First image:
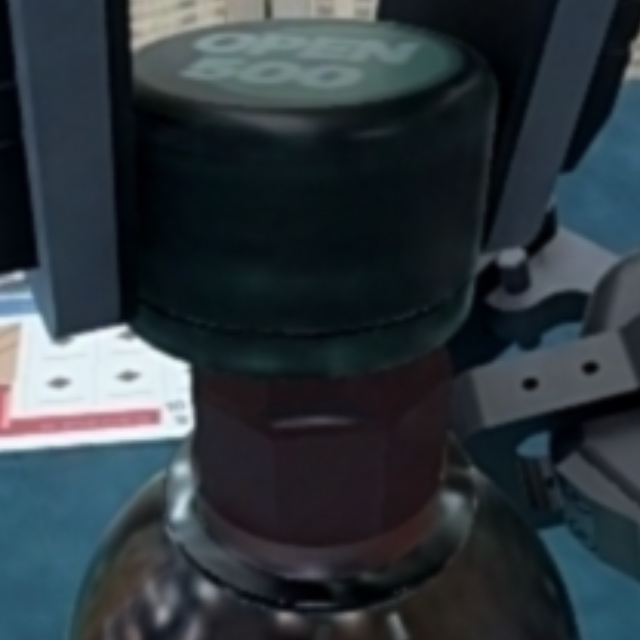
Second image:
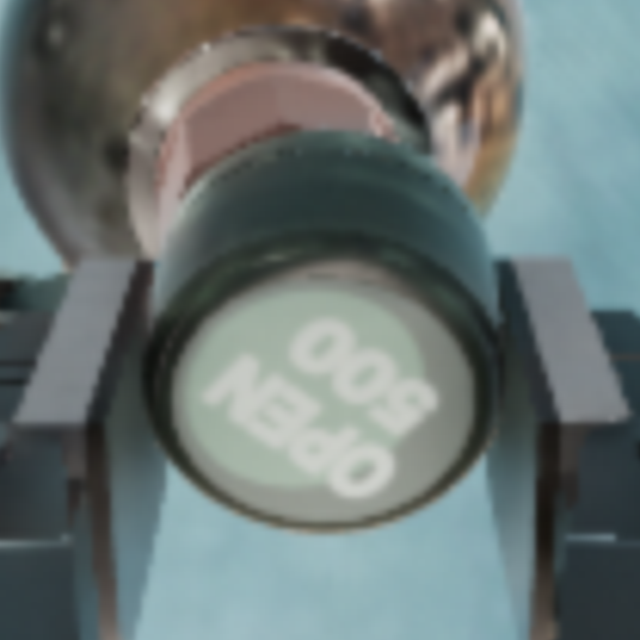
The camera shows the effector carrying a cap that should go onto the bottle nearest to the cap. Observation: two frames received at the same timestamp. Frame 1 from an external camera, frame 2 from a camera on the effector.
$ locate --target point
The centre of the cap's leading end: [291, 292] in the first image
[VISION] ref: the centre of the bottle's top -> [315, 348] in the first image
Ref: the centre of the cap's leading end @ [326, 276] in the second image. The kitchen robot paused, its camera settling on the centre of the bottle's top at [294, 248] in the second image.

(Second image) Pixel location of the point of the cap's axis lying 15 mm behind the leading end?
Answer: [325, 375]

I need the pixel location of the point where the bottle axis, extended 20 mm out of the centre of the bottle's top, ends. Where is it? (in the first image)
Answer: [313, 143]

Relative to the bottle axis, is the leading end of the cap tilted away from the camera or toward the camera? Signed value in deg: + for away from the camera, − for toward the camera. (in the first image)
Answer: -10

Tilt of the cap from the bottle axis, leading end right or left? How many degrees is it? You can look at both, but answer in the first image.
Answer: Left, 2 deg

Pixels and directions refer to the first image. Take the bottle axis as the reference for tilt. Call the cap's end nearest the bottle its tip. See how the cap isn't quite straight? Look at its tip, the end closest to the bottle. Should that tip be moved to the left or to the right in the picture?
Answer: Right

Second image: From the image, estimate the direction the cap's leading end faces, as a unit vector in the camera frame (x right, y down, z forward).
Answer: [0.00, -0.48, 0.88]

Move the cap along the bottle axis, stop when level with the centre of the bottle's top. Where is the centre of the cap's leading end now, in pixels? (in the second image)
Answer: [318, 245]

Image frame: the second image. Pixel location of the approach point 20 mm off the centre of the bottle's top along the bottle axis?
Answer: [315, 343]

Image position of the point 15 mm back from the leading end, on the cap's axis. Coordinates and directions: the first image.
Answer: [294, 112]

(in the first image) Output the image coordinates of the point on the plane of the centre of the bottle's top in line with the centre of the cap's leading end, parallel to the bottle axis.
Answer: [293, 356]

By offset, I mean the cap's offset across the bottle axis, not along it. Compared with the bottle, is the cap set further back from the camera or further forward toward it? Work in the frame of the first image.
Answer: Further forward

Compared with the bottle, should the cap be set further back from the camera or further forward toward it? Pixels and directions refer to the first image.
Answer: Further back

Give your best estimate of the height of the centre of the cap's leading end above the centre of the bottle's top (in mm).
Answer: 7.0 mm

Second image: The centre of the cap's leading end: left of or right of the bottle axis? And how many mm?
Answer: Right, 2.2 mm
